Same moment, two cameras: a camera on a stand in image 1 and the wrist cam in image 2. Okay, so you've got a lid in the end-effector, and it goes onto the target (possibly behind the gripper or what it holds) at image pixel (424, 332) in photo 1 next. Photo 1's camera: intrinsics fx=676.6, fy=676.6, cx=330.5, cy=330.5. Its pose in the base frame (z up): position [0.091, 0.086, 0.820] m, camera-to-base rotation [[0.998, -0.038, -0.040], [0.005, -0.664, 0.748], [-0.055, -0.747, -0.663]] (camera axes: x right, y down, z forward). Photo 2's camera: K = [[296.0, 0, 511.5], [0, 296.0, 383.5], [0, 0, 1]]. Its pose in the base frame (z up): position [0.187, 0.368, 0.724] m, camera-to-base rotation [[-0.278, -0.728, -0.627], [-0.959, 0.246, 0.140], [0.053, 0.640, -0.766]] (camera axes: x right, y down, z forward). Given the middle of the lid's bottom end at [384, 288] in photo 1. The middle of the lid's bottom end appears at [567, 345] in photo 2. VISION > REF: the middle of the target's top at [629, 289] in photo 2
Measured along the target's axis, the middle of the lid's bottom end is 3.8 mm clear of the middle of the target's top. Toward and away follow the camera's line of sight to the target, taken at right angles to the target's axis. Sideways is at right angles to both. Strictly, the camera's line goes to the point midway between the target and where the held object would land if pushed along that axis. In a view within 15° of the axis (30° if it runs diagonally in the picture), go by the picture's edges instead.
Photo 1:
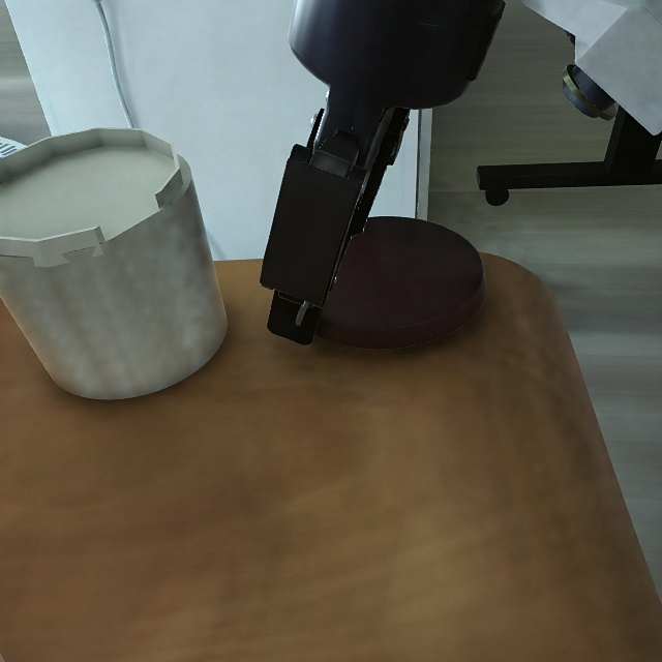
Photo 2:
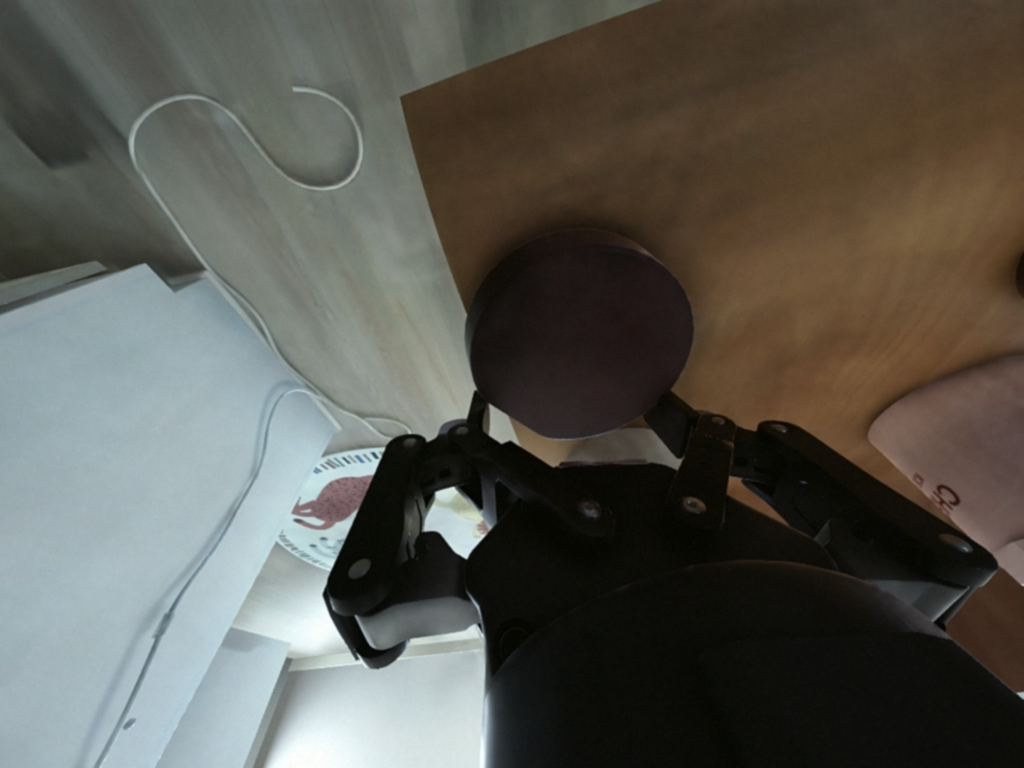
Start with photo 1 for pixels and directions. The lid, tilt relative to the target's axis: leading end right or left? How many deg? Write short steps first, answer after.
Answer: Leading end at [384, 288]
10 mm back along its center line: [383, 272]
If it were straight, that would be at [384, 272]
The difference has a component of 0.7 px left
At about 2.01 px/mm, that's 0.7 / 2.01 = 0.3 mm
Its rear end leans asin(0.3 / 10) = 2° that way, so its leading end points right
Answer: right, 2 degrees
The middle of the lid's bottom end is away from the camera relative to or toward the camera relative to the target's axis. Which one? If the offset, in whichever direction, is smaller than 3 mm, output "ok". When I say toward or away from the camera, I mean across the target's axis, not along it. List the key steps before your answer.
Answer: Photo 1: leading end at [384, 288], target at [424, 332]
Photo 2: leading end at [567, 345], target at [629, 289]
Let g be the gap along the axis, d the offset away from photo 1's camera, and s the offset to the right in photo 1
s ≈ -19.8 mm
In photo 1 it looks 21.8 mm out along the axis: 0.75 g + 0.67 d + 0.03 s = 21.8
In photo 2 it looks 0.3 mm out along the axis: 0.53 g - 0.52 d - 0.67 s = 0.3
Solving: g = 4.0 mm, d = 29.0 mm
Answer: away
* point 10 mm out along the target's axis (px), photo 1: [424, 316]
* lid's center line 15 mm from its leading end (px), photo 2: [573, 365]
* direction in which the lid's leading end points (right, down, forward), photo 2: [-0.05, -0.67, 0.74]
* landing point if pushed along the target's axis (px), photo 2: [565, 341]
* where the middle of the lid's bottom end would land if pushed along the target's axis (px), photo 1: [384, 294]
